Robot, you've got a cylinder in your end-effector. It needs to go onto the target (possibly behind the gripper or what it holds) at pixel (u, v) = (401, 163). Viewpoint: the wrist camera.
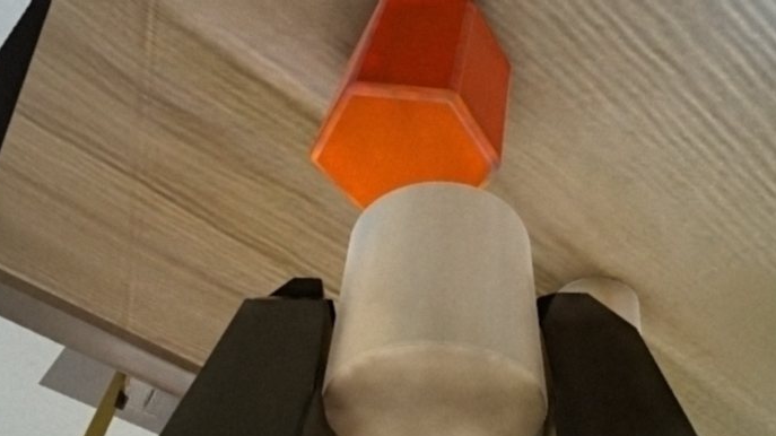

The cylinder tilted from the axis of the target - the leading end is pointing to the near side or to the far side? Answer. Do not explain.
Far side
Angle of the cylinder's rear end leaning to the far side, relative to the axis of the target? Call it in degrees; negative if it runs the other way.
-5.5
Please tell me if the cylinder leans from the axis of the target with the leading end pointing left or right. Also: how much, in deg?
6.0° left
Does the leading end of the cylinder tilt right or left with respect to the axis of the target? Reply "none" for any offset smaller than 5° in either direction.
Left
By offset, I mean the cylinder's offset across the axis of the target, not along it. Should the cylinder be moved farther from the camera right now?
Yes
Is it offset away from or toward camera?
Toward
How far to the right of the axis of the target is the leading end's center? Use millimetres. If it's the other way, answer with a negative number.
10.4
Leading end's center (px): (439, 250)
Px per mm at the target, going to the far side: 3.4
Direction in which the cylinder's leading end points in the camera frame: [0.04, -0.69, 0.73]
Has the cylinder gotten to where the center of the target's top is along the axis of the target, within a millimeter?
No
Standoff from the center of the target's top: 36.2 mm
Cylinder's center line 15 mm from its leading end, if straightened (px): (425, 326)
